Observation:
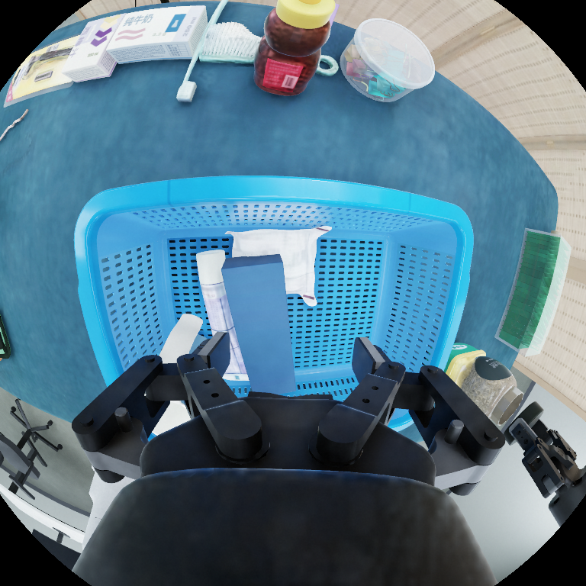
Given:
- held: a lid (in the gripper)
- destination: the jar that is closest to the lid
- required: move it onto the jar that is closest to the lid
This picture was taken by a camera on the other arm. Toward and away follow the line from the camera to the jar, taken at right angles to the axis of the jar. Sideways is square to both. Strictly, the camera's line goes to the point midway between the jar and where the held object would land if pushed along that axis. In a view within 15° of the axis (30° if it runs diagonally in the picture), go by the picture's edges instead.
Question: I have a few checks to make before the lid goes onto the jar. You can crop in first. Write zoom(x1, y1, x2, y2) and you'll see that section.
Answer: zoom(460, 360, 560, 460)
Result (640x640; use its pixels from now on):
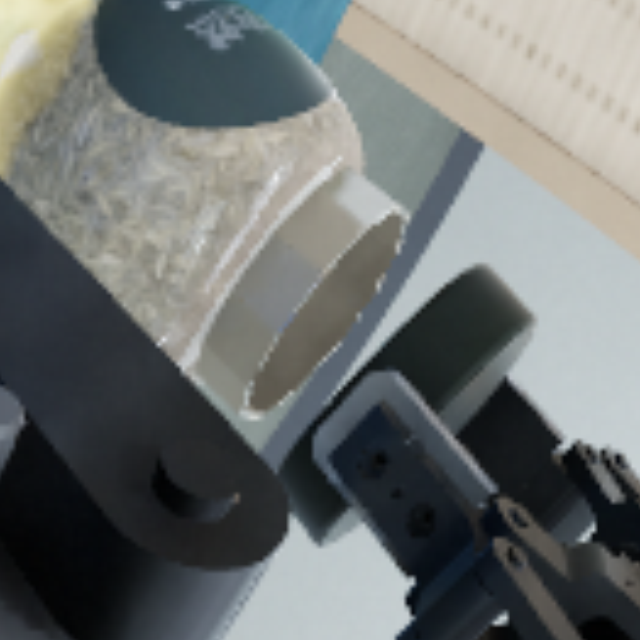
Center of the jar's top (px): (329, 315)
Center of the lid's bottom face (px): (381, 376)
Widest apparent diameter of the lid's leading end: 308 px
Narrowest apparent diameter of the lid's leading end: 42 px
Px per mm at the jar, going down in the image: 4.7
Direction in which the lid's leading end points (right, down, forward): [-0.14, -0.42, 0.90]
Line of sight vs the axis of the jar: 76 degrees
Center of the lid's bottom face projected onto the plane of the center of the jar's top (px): (318, 320)
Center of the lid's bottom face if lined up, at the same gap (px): (391, 370)

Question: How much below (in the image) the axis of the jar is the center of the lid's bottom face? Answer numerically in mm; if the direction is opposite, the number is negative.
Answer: 2.3

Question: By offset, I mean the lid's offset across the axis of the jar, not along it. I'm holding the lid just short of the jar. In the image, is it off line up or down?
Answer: down

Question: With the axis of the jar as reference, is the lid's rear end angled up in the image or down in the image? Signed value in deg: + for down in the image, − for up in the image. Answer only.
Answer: 7

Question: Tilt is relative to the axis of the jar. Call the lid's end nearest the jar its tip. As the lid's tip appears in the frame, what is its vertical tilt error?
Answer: Tip tilted up

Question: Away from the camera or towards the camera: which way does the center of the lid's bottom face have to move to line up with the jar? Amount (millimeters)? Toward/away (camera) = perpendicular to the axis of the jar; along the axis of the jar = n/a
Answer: Can't tell exactly from this view: probably between 7.0 mm towards and 14.0 mm away. A closer look or another angle would help.
